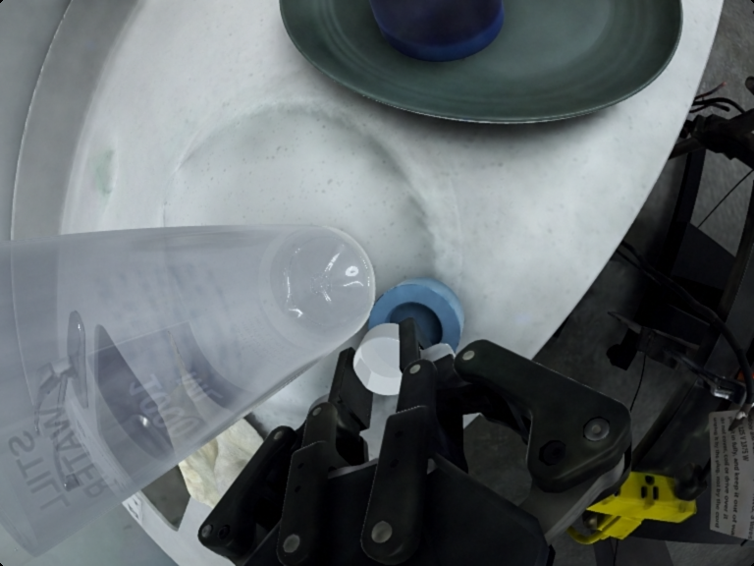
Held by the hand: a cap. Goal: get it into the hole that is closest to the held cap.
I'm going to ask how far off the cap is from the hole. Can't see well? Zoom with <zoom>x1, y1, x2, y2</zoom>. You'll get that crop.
<zoom>330, 270, 490, 430</zoom>
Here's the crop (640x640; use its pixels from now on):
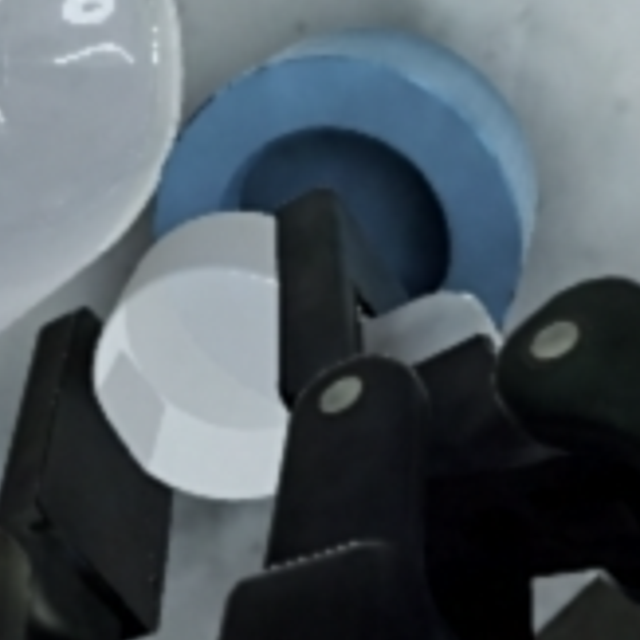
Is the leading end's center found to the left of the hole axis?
yes
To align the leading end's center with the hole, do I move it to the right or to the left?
right
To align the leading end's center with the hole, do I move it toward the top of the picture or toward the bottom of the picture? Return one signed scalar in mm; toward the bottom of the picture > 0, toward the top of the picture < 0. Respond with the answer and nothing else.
-8
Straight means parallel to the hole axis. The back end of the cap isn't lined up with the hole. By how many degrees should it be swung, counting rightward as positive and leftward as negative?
-9.6°
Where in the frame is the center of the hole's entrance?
x=330, y=245
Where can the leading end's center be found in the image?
x=242, y=324
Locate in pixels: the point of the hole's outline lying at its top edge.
x=333, y=126
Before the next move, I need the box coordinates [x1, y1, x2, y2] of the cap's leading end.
[125, 211, 363, 430]
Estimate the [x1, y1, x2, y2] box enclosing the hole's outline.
[215, 127, 449, 357]
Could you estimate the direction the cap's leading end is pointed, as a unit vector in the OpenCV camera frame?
[0.16, -0.20, 0.97]
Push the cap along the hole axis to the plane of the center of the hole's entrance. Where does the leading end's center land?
x=263, y=299
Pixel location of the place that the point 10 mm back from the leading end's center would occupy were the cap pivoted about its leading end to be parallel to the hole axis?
x=218, y=354
